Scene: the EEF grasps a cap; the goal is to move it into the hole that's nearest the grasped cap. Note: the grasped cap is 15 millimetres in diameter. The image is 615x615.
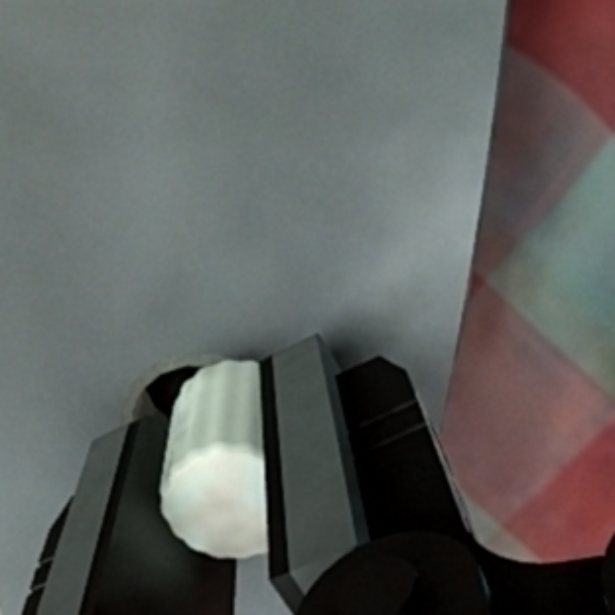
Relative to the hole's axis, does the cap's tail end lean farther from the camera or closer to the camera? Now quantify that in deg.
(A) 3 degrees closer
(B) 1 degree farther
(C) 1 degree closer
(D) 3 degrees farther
A
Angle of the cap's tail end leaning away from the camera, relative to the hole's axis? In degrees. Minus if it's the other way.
-3
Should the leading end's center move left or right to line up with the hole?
Left
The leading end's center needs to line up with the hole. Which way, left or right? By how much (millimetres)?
Left, 4.4 mm
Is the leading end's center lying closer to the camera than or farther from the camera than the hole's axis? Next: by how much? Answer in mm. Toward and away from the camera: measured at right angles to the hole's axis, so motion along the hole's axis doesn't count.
Closer, 3.9 mm
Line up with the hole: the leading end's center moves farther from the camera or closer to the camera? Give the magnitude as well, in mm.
Farther, 3.9 mm
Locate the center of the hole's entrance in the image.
(200, 424)
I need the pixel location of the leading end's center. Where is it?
(238, 413)
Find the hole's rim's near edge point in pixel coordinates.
(205, 365)
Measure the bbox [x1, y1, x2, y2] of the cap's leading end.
[175, 357, 300, 465]
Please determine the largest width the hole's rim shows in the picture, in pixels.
137 px
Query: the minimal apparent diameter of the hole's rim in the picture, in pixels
112 px
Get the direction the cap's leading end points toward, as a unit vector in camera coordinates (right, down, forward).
[0.06, -0.57, 0.82]
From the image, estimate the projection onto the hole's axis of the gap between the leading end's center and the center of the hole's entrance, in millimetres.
2.6 mm
